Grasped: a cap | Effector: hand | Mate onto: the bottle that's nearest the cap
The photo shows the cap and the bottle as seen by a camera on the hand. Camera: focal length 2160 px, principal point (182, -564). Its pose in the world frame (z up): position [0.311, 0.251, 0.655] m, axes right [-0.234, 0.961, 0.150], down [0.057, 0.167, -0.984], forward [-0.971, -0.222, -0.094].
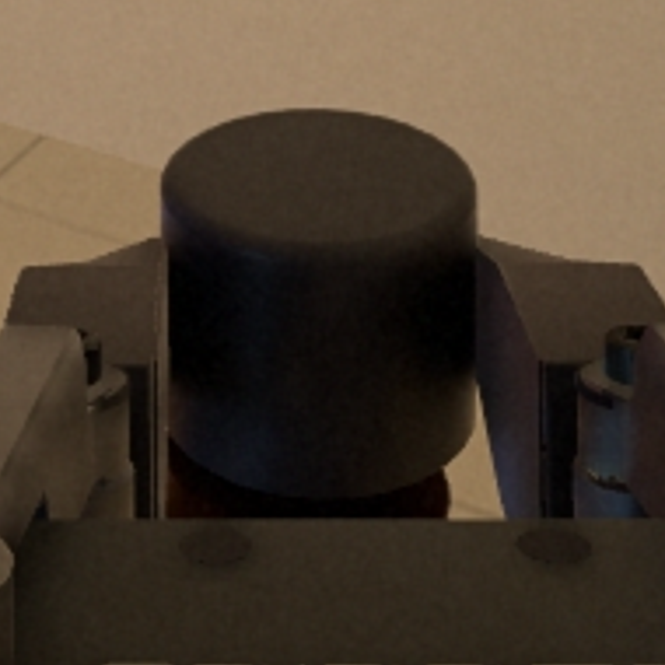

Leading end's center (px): (318, 402)
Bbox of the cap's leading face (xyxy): [162, 319, 474, 498]
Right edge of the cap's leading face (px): (476, 415)
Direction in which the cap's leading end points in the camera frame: [0.01, 0.99, 0.13]
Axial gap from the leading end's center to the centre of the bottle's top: 3 mm
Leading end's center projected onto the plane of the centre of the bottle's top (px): (313, 433)
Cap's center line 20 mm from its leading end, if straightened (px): (350, 210)
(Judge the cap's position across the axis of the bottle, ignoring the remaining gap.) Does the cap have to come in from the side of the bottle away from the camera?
Yes
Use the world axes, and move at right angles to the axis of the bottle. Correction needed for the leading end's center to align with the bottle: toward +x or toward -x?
+x
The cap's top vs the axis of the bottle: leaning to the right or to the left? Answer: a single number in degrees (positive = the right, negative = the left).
-9
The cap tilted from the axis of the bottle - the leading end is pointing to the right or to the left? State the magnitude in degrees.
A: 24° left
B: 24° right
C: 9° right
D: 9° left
C
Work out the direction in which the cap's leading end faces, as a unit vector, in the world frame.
[-0.07, 0.15, -0.99]
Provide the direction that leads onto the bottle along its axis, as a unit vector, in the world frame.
[0.00, 0.00, -1.00]
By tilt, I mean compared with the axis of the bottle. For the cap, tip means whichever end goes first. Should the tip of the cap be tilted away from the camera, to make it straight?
No
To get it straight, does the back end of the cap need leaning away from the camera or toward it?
Away from the camera
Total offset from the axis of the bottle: 5 mm
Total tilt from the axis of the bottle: 9°
